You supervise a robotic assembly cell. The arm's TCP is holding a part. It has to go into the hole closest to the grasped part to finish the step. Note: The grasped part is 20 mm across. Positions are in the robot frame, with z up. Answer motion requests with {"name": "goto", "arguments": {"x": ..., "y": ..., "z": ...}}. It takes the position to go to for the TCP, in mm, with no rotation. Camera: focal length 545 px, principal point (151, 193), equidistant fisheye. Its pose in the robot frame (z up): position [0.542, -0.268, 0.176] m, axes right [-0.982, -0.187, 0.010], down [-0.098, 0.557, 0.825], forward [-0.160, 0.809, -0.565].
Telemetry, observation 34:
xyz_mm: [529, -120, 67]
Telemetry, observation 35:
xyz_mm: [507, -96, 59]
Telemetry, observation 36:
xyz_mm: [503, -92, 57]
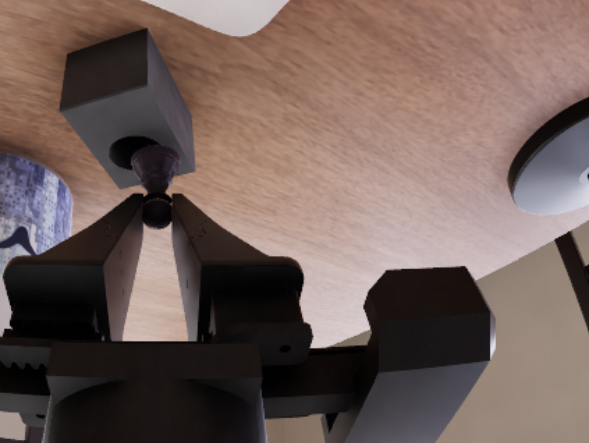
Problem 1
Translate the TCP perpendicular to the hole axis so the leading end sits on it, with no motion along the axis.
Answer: {"name": "goto", "arguments": {"x": 510, "y": -86, "z": 57}}

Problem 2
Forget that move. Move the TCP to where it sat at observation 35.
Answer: {"name": "goto", "arguments": {"x": 507, "y": -96, "z": 59}}
